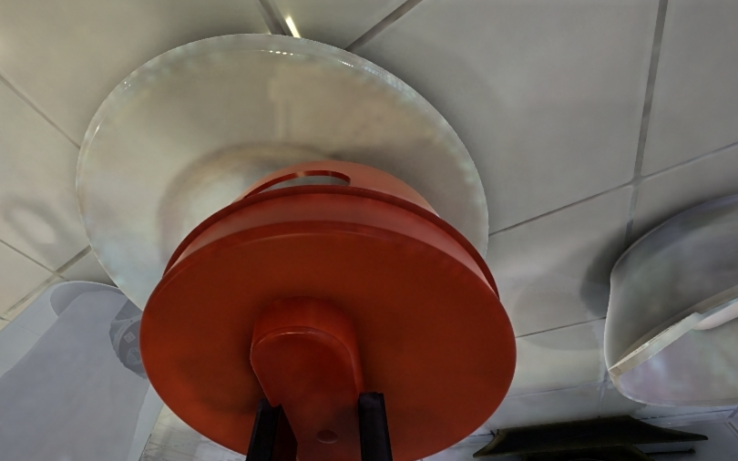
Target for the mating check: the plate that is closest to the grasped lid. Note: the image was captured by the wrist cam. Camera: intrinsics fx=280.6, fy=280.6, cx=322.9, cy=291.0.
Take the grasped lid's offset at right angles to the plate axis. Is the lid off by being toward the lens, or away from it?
Toward the lens, 15.0 mm.
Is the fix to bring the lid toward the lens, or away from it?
Away from the lens, 15.0 mm.
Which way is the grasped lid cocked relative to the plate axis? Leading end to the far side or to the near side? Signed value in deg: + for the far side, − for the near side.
11
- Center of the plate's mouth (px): (286, 282)
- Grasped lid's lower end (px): (329, 287)
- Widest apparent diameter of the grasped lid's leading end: 241 px
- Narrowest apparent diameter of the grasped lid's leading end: 204 px
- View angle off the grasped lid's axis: 35°
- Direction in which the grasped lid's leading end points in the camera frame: [0.05, -0.58, 0.81]
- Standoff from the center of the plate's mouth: 13.9 mm
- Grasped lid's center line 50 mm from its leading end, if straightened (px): (322, 380)
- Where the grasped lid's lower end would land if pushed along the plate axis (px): (330, 269)
